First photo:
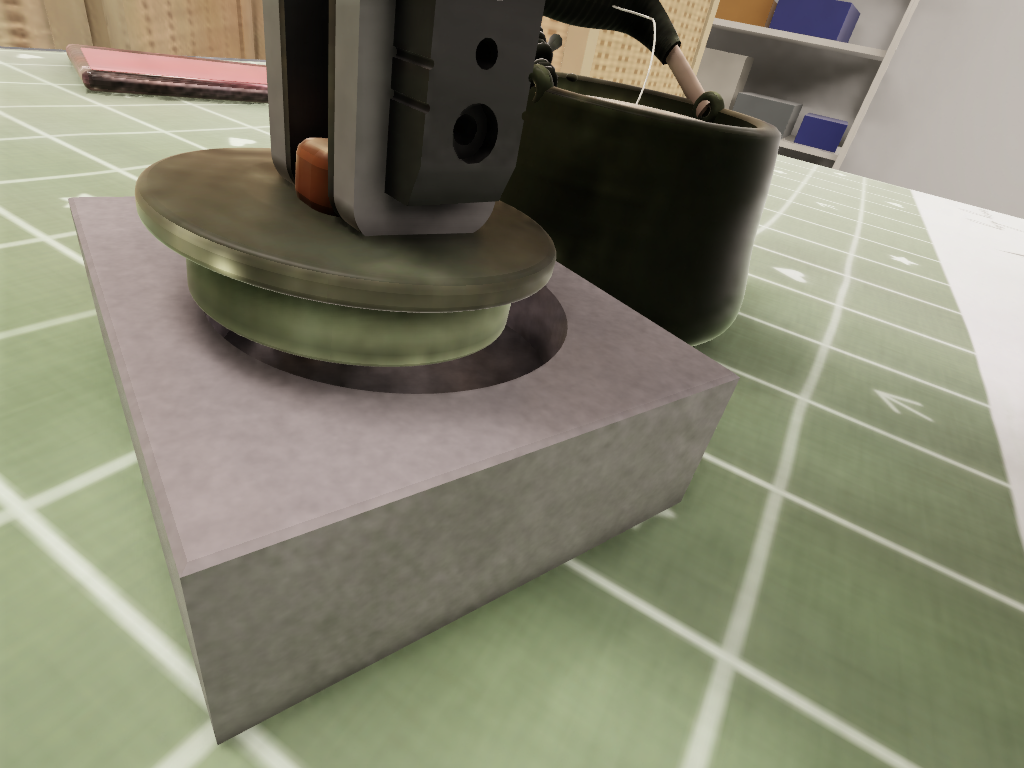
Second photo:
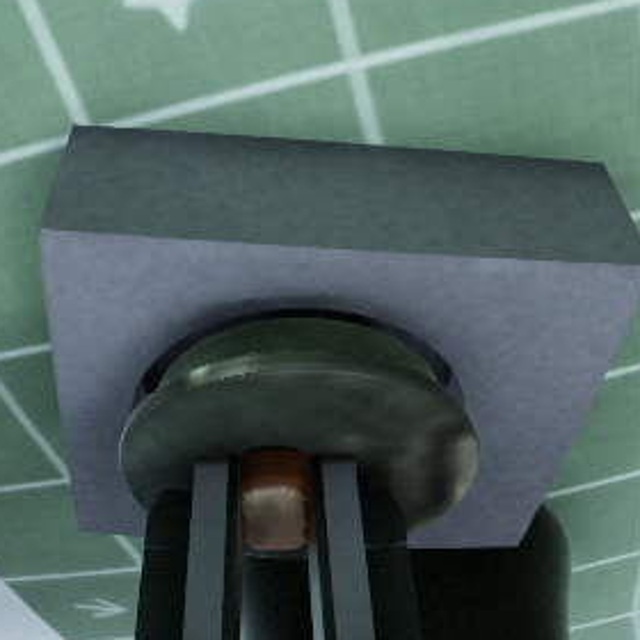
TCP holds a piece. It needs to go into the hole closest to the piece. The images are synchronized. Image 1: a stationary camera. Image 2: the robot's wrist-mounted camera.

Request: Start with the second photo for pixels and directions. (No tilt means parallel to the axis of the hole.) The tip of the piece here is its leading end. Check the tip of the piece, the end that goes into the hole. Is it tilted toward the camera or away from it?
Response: Toward the camera

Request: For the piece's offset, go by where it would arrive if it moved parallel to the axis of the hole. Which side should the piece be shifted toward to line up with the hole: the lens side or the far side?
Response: the far side

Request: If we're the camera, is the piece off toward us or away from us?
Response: toward us
